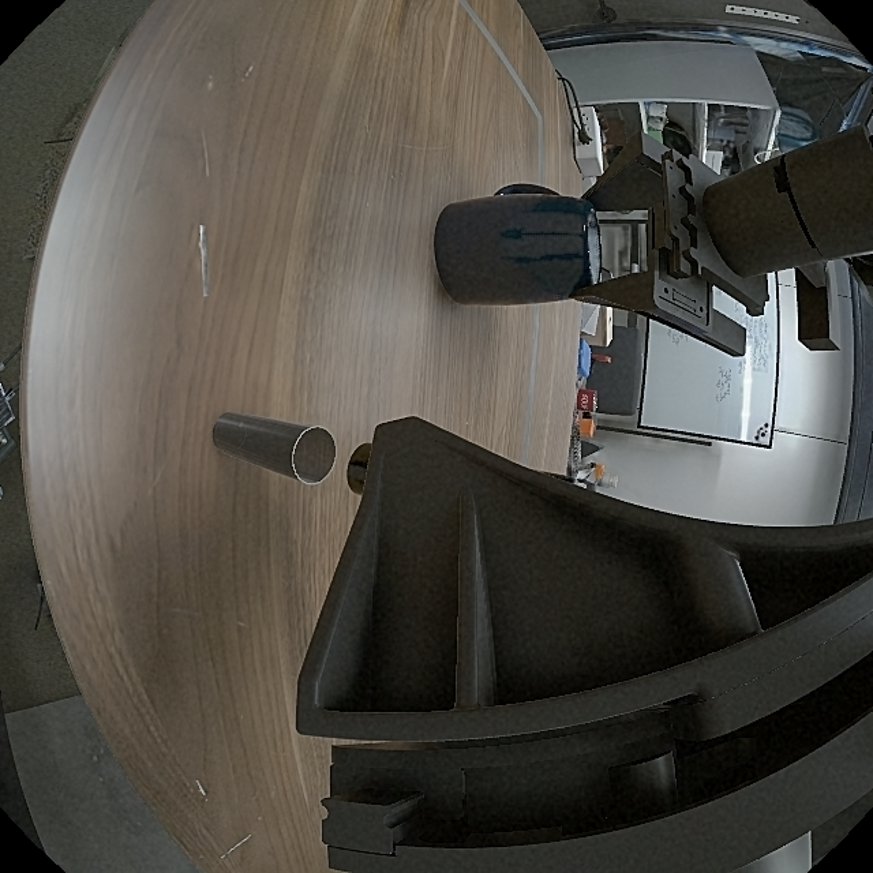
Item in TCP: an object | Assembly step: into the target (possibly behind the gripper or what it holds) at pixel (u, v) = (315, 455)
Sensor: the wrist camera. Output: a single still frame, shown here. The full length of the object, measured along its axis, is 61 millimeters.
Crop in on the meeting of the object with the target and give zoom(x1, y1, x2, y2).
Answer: zoom(260, 370, 420, 530)
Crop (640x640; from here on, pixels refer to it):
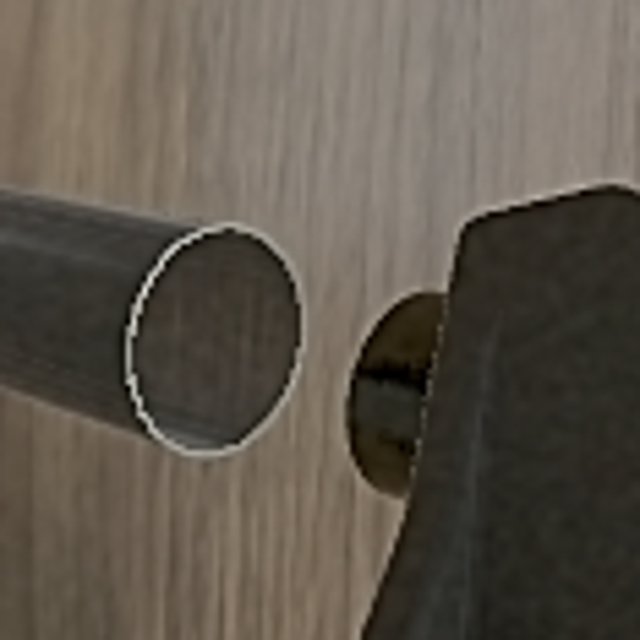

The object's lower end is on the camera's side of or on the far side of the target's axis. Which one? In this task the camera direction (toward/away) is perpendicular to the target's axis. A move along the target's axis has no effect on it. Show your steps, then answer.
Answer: Leading end at [412, 393], target at [221, 342]
Gap along the axis ≈ 17.1 mm
Pushed straight in, it lands at [257, 354]
Its miss has a component of 37.7 px away from the camera
Scale that way ≈ 9.03 px/mm
Offset = 37.7 / 9.03 = 4.2 mm
=> Far side

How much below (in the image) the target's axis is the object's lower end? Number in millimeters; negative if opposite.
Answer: 0.3

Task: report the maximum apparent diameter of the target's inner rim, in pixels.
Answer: 222

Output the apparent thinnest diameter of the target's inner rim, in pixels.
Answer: 163

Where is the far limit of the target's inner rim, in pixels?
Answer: [298, 361]

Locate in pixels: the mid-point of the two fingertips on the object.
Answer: [595, 293]

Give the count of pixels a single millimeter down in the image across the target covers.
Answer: 12.6

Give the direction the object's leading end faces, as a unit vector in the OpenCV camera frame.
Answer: [-0.87, -0.15, 0.46]

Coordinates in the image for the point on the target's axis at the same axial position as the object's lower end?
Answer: [377, 381]
